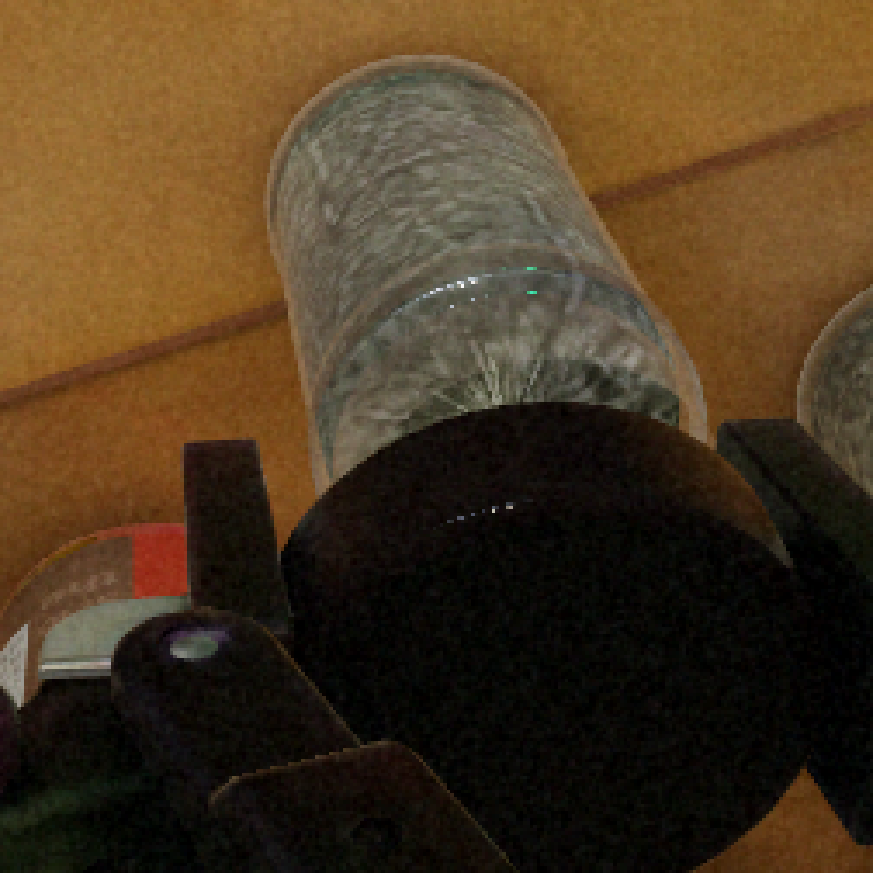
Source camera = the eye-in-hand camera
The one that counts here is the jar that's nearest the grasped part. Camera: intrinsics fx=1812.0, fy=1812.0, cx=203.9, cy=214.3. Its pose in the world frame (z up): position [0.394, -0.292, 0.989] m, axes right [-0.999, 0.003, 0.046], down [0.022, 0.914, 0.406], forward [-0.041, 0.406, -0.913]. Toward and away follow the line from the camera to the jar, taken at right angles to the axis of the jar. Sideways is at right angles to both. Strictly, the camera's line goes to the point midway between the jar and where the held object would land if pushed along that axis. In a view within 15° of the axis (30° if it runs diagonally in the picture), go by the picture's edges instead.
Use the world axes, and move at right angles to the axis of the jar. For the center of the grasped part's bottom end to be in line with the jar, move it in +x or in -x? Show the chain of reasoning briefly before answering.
Move right ≈ 4.4 mm, along [-0.94, -0.35, 0.00]
Move away from the camera ≈ 13.2 mm, along [-0.35, 0.94, 0.00]
x: 4.4 × -0.94 + 13.2 × -0.35 = -8.8 mm
Answer: -x

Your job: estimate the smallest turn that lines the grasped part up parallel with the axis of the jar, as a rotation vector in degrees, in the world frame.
[4, 0, 0]

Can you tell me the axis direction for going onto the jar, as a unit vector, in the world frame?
[0.00, 0.00, -1.00]

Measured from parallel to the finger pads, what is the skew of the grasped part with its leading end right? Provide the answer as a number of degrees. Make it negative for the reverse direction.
0

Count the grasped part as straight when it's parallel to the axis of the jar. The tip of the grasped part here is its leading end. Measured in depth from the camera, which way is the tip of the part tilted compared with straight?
Toward the camera

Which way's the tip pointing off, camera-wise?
Toward the camera.

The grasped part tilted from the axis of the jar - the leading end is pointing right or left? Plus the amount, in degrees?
1° right

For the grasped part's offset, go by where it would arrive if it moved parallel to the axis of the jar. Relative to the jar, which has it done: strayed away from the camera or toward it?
toward
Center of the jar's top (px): (511, 453)
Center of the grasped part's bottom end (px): (521, 617)
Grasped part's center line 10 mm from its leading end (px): (546, 699)
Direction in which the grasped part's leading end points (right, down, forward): [-0.05, -0.47, 0.88]
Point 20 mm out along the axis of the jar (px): (551, 558)
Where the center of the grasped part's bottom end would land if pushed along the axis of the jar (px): (437, 369)
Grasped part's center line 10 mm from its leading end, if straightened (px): (546, 692)
